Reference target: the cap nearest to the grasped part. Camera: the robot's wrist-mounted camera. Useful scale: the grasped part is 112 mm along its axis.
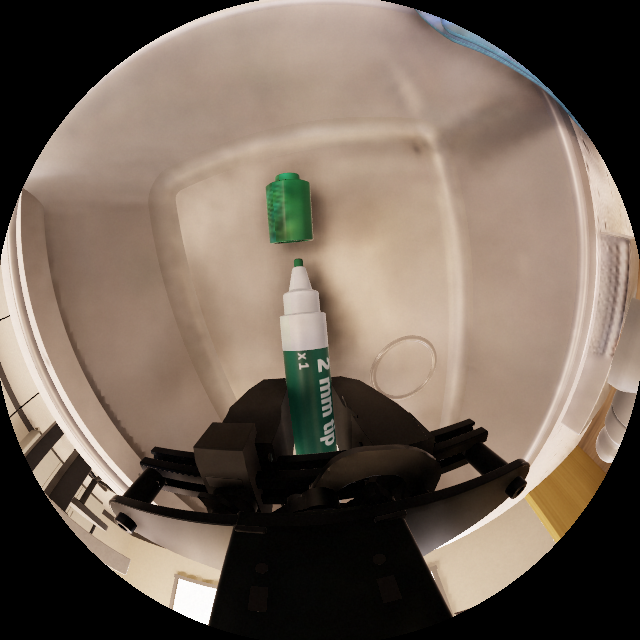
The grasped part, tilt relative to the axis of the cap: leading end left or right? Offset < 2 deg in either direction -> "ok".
ok
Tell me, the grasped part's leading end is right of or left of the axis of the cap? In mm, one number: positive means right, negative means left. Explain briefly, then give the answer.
Leading end at [298, 259], cap at [291, 241]
Gap along the axis ≈ 7.1 mm
Pushed straight in, it lands at [296, 241]
Its miss has a component of 4.9 px right
Scale that way ≈ 2.57 px/mm
Offset = 4.9 / 2.57 = 1.9 mm
Answer: 1.9
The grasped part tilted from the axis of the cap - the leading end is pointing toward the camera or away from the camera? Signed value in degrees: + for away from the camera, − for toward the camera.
19
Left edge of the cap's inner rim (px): [273, 243]
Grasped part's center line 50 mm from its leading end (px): [309, 387]
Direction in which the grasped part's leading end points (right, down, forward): [-0.09, -1.00, 0.03]
